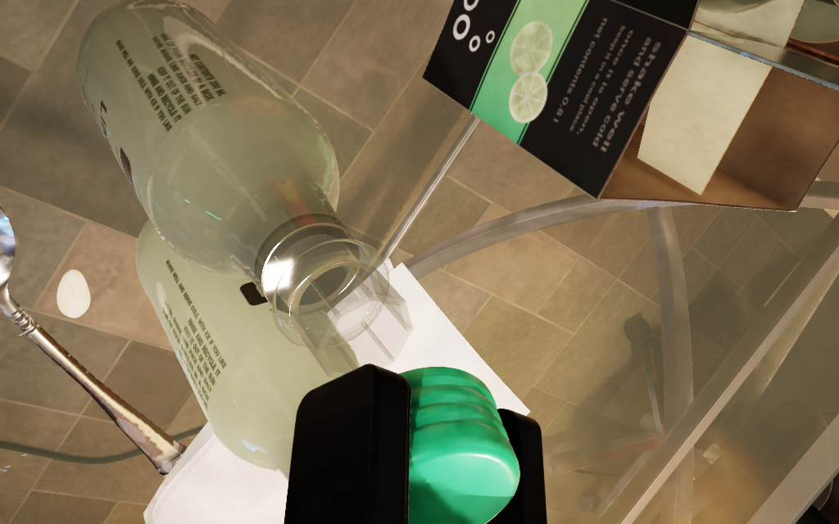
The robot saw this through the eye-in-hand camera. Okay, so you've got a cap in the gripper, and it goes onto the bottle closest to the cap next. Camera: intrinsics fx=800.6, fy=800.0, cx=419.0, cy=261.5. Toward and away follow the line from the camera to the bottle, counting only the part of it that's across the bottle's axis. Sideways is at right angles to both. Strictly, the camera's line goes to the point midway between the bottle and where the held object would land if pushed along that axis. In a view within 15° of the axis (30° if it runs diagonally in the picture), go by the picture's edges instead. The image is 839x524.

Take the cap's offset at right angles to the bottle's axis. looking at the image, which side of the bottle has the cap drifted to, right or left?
left
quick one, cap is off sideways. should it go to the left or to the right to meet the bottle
to the right
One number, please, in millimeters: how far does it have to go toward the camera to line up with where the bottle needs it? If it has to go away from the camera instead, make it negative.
-1.0 mm
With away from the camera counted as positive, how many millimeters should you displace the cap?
1.0 mm
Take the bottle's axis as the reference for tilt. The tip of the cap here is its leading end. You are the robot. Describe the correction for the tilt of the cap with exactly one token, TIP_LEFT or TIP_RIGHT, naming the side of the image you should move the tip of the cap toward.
TIP_LEFT
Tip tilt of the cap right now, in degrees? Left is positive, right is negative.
-16.4°
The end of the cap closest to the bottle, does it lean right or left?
It leans right.
